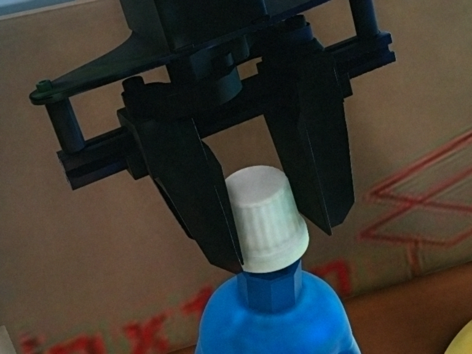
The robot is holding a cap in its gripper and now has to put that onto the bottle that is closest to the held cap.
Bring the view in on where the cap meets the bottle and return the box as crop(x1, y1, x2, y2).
crop(190, 130, 380, 320)
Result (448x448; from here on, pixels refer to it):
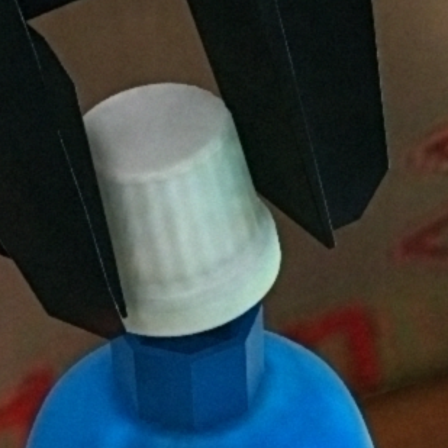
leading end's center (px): (183, 274)
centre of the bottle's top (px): (185, 309)
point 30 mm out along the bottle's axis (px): (174, 131)
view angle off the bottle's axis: 47 deg
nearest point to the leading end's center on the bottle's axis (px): (182, 259)
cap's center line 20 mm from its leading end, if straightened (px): (176, 153)
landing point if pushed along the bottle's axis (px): (186, 323)

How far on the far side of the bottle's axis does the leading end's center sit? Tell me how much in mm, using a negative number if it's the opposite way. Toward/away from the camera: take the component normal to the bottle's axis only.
-2.9

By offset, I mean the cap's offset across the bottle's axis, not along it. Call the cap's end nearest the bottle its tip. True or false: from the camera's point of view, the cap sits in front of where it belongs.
True

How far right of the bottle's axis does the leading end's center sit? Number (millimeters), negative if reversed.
0.0

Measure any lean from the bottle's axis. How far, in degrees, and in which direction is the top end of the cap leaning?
8° to the left

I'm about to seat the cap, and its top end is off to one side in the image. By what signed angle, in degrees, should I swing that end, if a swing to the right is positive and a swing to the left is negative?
8°

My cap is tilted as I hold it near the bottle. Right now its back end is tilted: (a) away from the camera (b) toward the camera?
a

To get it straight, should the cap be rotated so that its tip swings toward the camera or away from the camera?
Away from the camera
